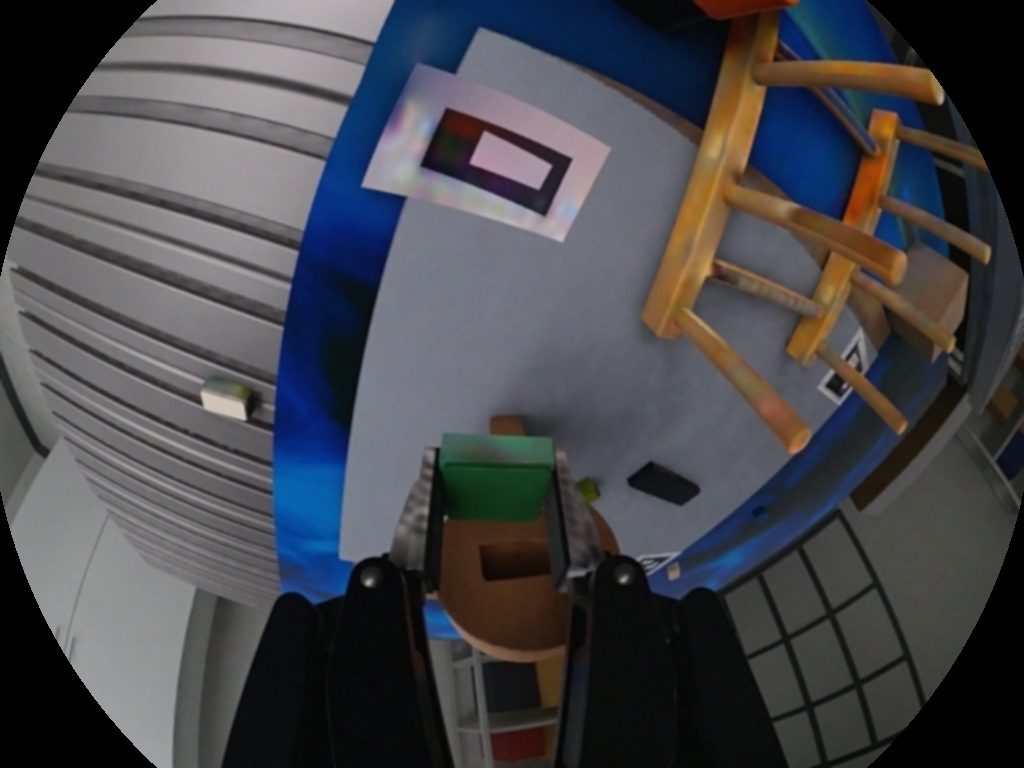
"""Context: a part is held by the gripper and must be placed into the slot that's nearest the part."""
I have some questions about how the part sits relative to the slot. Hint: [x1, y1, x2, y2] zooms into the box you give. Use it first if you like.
[350, 400, 620, 670]
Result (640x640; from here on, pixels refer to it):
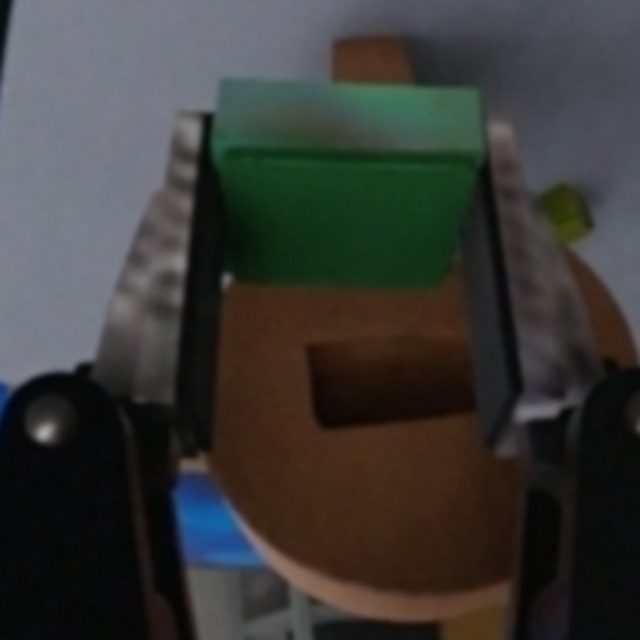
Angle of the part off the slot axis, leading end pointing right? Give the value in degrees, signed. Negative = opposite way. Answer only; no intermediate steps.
-4.4
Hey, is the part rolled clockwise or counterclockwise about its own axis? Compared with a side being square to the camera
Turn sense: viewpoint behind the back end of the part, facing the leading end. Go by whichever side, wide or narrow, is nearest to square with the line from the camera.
Counterclockwise
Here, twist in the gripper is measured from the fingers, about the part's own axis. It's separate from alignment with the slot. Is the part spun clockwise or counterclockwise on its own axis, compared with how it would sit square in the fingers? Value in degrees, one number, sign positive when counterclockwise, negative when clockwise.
-1.0
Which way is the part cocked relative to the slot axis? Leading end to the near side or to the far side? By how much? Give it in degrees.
Far side, 0.4°
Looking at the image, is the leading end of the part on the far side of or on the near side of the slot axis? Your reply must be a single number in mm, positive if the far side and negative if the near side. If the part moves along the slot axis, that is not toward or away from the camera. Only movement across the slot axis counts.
+8
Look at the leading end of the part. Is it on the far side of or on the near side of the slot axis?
Far side
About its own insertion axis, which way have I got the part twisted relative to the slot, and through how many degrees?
Clockwise, through 5.5 degrees.
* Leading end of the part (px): (336, 258)
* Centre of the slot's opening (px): (420, 375)
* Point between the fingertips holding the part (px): (343, 171)
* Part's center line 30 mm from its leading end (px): (349, 129)
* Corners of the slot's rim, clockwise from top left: (305, 344), (518, 320), (538, 402), (312, 430)
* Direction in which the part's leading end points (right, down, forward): [-0.09, 0.77, 0.64]
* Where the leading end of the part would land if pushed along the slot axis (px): (341, 328)
